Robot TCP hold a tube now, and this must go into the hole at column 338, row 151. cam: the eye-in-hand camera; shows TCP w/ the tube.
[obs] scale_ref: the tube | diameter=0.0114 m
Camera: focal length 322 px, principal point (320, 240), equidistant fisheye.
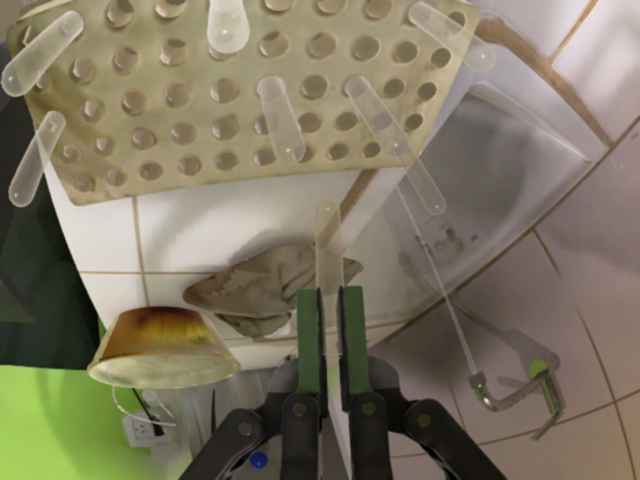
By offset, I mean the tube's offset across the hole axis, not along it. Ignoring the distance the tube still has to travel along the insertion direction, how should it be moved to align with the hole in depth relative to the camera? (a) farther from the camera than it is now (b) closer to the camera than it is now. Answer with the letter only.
a
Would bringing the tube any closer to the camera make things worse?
Yes
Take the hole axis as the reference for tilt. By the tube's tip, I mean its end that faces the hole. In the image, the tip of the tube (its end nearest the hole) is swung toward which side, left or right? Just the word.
right
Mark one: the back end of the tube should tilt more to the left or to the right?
right
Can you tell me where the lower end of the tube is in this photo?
(327, 201)
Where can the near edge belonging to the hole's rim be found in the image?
(335, 144)
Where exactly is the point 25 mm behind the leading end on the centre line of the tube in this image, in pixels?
(328, 247)
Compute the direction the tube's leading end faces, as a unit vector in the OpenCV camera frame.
[-0.01, -0.85, 0.52]
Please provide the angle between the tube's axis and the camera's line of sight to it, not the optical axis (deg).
52
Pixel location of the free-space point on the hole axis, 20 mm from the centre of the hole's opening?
(349, 175)
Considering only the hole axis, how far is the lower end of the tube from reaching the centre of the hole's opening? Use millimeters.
39 mm
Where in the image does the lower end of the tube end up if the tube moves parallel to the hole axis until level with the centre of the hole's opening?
(308, 149)
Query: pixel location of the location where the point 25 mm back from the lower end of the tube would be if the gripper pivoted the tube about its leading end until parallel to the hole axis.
(342, 245)
